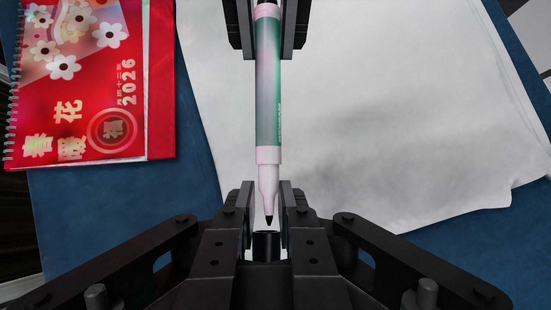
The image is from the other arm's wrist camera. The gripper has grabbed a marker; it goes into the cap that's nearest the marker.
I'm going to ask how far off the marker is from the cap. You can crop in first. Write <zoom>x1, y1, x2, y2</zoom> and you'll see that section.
<zoom>220, 160, 320, 260</zoom>
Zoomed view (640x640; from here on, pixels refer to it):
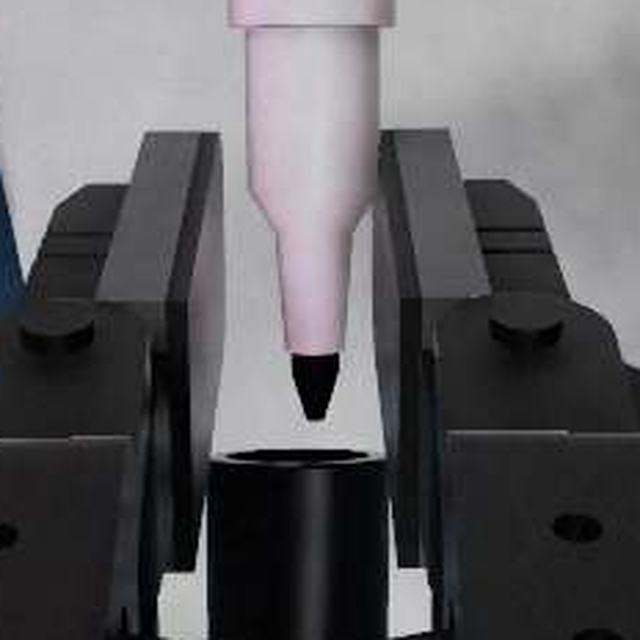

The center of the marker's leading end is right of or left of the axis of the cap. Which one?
right

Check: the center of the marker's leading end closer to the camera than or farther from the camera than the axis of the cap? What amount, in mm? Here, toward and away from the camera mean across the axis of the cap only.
Hard to tell from this view: somewhere between 6 mm closer and 5 mm farther. I'd look again from closer, or from another side.

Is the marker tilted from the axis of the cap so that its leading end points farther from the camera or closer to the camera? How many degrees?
farther, 7 degrees

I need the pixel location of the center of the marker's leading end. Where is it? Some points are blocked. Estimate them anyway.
(315,419)

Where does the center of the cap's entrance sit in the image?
(297,455)

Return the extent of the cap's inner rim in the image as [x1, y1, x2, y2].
[226, 449, 369, 462]

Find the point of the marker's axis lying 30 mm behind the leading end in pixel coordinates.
(312,73)

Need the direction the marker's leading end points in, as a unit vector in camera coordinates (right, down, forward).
[0.01, 1.00, -0.06]

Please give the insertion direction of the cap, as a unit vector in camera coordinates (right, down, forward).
[0.01, 0.98, -0.18]

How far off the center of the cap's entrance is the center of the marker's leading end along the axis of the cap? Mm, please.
3 mm

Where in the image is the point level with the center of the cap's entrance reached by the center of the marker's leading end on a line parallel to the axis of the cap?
(315,455)
